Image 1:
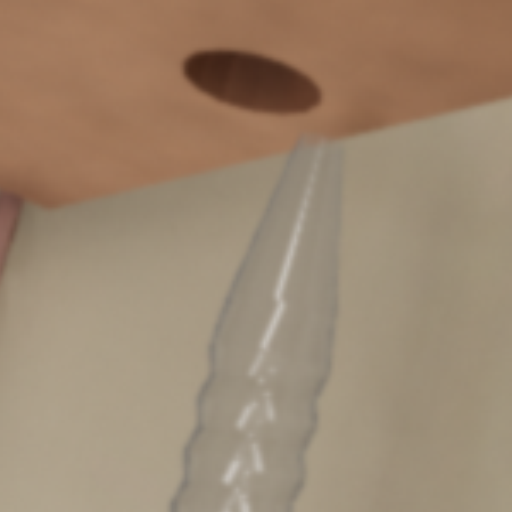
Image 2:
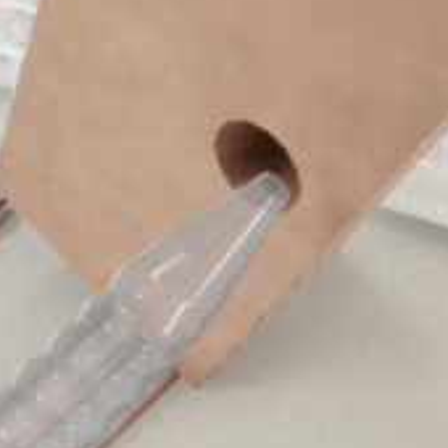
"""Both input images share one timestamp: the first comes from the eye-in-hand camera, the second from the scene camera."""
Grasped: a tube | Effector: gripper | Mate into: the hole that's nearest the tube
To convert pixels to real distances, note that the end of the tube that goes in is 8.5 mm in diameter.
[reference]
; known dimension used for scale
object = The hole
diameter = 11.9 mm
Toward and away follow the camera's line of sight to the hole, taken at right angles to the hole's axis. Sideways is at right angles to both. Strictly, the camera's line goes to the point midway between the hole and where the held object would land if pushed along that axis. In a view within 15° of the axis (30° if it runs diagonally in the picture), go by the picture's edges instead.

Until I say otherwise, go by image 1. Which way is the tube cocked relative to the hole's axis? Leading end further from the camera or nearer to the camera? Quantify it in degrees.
5 deg nearer
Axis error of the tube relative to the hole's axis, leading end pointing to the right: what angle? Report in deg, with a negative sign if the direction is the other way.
0
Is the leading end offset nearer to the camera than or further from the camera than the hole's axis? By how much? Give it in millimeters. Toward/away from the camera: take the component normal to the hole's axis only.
3.2 mm nearer
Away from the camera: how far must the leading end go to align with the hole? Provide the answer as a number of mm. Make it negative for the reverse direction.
3.2
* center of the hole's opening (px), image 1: (251, 83)
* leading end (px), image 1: (321, 141)
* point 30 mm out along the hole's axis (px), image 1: (161, 438)
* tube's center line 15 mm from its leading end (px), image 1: (278, 323)
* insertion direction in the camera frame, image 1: [0.20, -0.89, 0.40]
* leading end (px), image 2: (275, 186)
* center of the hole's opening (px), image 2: (256, 167)
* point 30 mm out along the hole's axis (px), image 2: (52, 341)
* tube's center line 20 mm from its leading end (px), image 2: (142, 322)
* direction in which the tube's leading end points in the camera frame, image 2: [0.58, -0.62, 0.53]
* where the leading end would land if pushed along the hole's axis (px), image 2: (303, 161)
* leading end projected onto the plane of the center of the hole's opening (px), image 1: (334, 87)
